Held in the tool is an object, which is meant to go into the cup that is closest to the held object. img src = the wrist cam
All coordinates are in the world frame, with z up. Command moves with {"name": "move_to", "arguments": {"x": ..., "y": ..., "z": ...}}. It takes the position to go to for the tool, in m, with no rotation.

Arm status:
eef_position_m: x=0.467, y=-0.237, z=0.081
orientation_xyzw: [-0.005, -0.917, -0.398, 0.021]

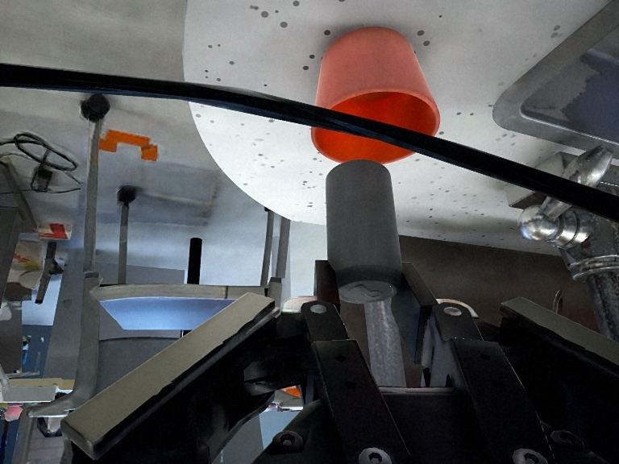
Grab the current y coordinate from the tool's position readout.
-0.237 m
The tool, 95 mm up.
{"name": "move_to", "arguments": {"x": 0.467, "y": -0.237, "z": 0.176}}
